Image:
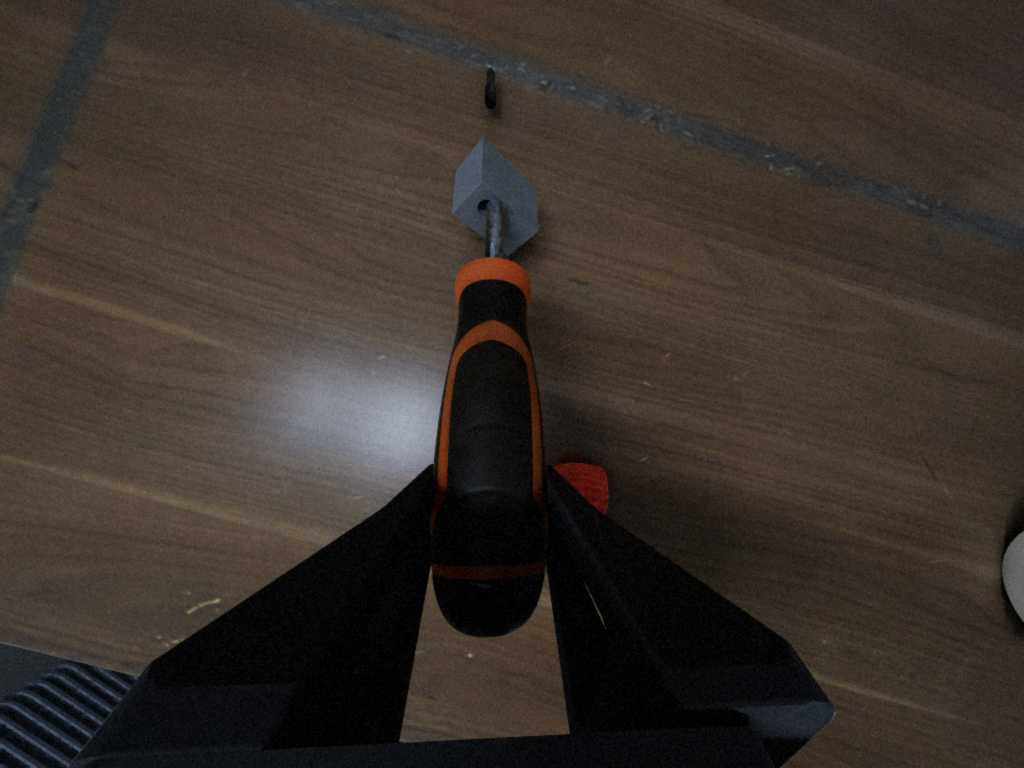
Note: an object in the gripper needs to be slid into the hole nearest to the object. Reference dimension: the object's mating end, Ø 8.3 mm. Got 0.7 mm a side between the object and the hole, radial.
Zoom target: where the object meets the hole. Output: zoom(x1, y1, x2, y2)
zoom(450, 150, 550, 250)
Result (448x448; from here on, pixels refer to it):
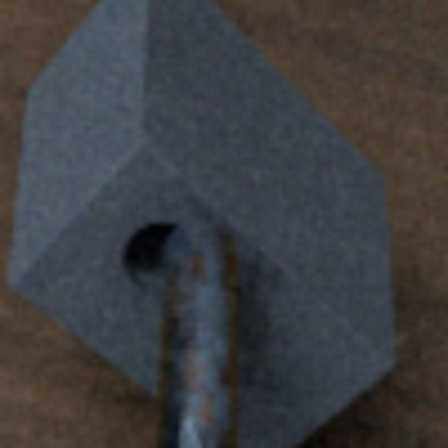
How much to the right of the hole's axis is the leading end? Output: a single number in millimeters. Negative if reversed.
3.9
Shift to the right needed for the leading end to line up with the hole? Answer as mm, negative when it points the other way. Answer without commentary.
-3.9
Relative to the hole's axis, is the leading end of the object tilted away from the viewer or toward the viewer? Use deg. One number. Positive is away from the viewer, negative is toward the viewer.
0
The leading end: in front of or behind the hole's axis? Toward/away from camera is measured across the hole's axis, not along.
In front
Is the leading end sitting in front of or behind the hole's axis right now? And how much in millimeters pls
In front, 4.4 mm
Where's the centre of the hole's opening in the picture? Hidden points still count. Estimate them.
[165, 262]
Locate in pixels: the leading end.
[200, 254]
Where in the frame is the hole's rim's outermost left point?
[122, 259]
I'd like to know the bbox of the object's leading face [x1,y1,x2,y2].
[162, 219, 238, 288]
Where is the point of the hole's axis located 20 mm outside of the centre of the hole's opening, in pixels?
[161, 389]
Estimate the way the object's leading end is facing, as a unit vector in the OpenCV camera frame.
[-0.01, -0.91, 0.41]
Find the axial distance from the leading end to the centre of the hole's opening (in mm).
4.2 mm
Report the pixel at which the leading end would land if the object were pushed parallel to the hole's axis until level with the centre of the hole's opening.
[201, 229]
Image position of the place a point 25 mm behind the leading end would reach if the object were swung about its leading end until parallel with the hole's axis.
[197, 420]
